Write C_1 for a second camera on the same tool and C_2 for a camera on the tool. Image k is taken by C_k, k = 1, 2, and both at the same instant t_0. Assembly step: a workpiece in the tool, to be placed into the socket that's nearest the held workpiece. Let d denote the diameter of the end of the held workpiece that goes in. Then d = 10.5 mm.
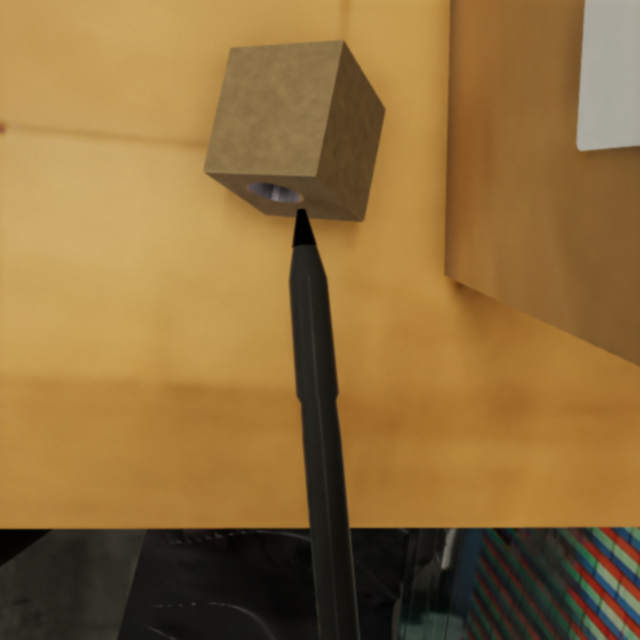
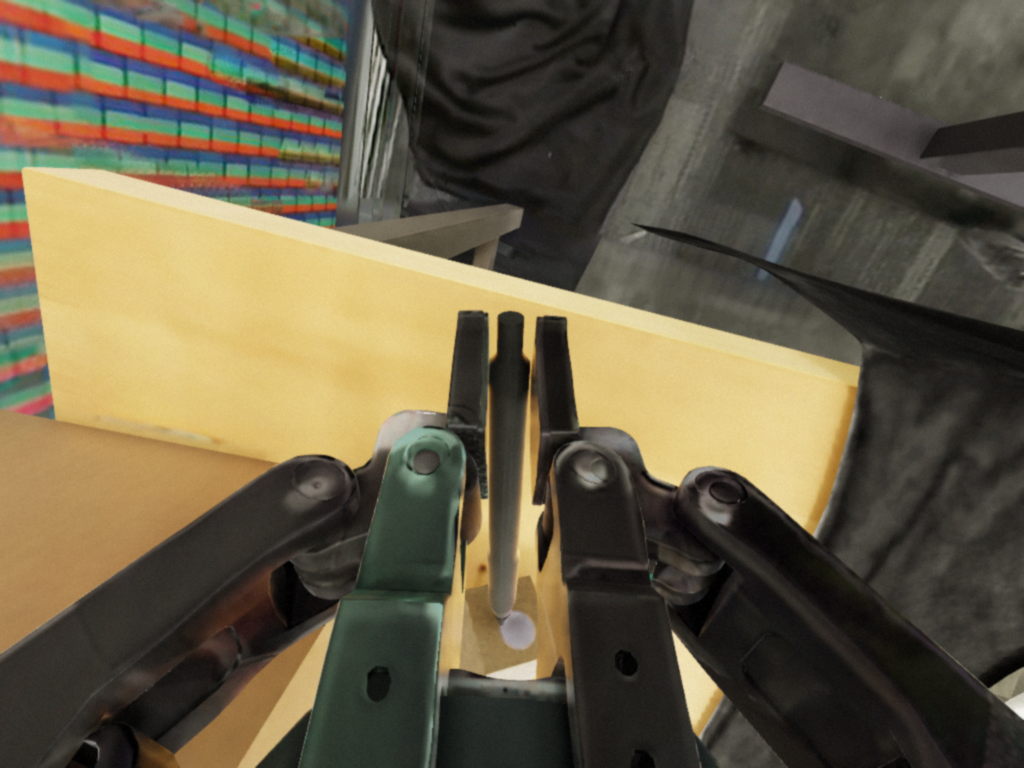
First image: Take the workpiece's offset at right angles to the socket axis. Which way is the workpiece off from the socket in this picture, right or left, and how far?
Right, 7.6 mm
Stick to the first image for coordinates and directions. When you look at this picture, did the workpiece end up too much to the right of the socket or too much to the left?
right
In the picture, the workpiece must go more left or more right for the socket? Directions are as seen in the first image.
More left
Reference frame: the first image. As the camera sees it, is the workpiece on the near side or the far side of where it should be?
the near side
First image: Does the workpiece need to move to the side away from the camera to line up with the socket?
Yes
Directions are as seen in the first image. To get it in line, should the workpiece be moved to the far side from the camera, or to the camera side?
To the far side from the camera, 1.0 mm.
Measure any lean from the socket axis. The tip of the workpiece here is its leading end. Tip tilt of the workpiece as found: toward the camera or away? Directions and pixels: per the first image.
As found, the tip is tilted 2° toward the camera.
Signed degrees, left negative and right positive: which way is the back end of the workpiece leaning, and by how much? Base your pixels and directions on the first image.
+16°
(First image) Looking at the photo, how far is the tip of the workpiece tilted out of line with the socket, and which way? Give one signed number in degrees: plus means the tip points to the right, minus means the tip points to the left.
-16°
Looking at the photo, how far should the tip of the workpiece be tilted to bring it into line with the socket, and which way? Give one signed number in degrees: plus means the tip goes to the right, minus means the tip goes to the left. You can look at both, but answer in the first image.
16°
